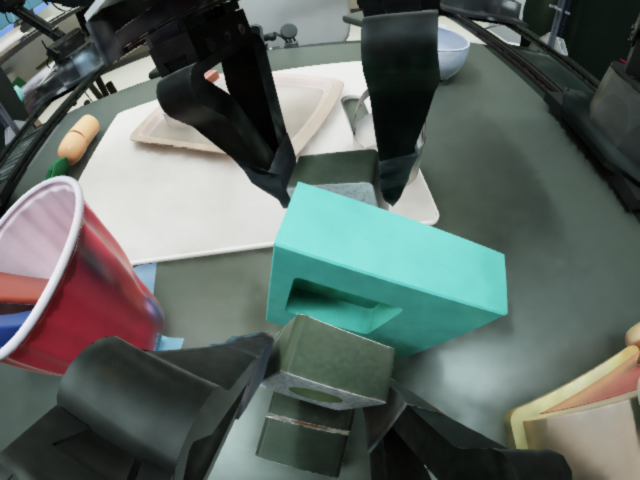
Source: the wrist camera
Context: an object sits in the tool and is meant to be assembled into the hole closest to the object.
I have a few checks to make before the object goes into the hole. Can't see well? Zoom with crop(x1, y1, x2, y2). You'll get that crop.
crop(220, 180, 470, 430)
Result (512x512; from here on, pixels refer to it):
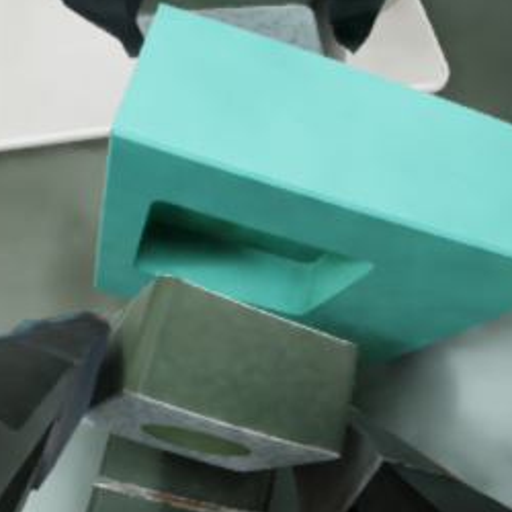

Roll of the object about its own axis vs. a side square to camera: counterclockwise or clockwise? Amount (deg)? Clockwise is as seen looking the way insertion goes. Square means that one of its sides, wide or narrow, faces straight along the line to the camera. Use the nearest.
20° clockwise

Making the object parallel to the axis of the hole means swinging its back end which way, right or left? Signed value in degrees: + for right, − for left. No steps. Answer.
0

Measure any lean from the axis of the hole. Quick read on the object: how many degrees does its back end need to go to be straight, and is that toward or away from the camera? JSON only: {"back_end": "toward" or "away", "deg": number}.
{"back_end": "away", "deg": 7}

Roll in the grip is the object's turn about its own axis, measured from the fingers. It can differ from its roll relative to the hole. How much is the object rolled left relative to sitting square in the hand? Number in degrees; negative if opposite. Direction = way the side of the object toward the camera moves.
-8

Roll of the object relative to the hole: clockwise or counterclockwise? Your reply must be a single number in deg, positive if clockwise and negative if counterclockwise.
10

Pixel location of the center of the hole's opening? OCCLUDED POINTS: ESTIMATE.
(239, 268)

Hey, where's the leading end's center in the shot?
(222, 332)

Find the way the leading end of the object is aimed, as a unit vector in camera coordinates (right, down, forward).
[0.23, -0.74, 0.63]

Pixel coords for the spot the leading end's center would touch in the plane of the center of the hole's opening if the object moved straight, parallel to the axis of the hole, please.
(238, 267)

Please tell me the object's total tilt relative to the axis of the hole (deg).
7
